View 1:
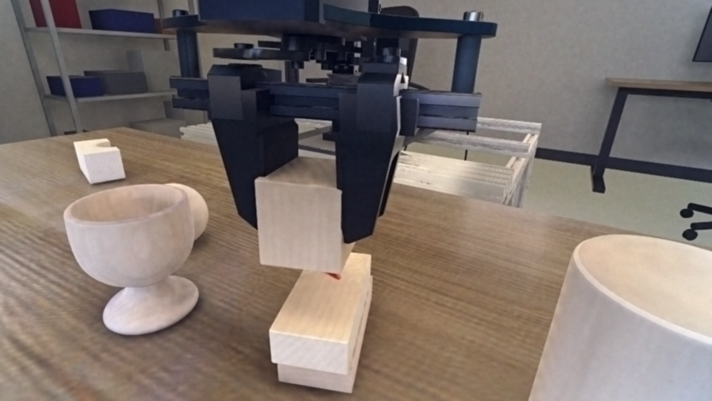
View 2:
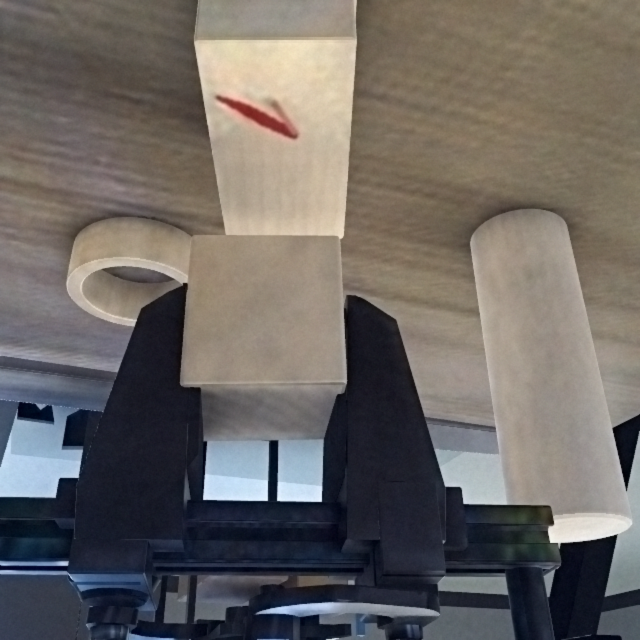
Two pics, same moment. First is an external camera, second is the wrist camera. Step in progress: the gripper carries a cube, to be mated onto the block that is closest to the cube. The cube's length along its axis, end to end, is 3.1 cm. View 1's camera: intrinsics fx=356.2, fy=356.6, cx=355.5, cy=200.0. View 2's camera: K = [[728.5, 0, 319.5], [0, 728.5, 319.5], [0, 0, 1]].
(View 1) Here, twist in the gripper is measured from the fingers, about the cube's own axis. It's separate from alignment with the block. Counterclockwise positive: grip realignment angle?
-3°
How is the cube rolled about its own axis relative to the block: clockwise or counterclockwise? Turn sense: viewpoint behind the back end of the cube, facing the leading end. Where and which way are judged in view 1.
clockwise
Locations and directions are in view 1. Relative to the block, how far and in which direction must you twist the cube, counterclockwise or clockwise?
Twist it 3° counterclockwise.
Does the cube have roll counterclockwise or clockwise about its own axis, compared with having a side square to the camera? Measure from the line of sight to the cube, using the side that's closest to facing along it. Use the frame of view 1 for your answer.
clockwise
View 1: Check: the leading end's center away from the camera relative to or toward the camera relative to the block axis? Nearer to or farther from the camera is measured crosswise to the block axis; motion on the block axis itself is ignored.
toward
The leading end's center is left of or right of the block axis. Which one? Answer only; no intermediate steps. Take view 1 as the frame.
left
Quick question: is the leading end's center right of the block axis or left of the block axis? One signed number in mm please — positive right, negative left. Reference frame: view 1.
-5.8
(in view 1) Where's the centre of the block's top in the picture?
x=328, y=285
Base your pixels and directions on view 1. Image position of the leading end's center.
x=313, y=249
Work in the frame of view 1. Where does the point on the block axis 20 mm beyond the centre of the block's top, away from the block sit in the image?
x=328, y=244
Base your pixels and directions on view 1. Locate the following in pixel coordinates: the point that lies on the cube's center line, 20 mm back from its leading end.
x=312, y=199
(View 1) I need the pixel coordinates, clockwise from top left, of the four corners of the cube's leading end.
x=292, y=227, x=359, y=235, x=340, y=277, x=259, y=264
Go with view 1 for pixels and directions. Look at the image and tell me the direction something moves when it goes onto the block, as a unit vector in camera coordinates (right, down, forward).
[-0.03, 0.93, 0.38]
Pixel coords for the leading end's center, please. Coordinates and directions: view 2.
x=265, y=275
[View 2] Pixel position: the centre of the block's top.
x=281, y=156
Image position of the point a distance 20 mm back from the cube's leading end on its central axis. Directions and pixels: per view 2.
x=262, y=362
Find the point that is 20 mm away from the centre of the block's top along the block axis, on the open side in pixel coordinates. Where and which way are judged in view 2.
x=279, y=233
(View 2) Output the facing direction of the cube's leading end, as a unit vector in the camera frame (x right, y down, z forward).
[-0.01, -0.87, 0.49]
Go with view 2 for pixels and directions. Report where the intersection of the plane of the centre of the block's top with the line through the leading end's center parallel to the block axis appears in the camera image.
x=268, y=188
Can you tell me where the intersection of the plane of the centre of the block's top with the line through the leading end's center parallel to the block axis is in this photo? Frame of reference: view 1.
x=314, y=299
